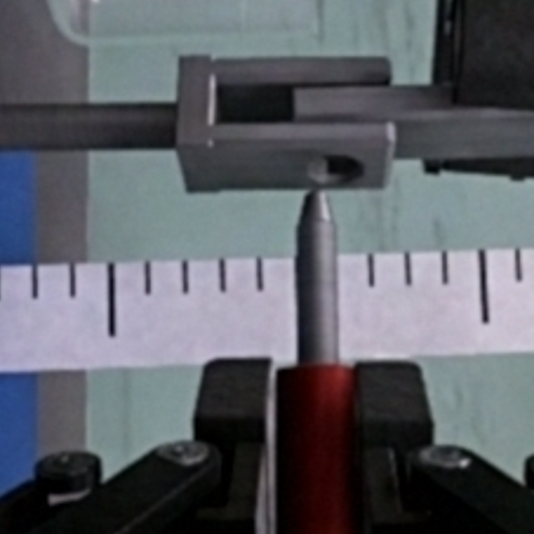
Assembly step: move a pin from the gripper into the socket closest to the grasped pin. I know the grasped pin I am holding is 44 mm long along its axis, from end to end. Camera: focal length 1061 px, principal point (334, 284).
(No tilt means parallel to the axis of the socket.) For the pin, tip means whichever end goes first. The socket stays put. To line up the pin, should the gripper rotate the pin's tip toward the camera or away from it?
Rotate the tip 10° away from the camera.
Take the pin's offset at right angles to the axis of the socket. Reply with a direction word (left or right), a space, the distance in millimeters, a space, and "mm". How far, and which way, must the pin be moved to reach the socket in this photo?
right 2.5 mm
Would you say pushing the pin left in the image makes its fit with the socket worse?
Yes
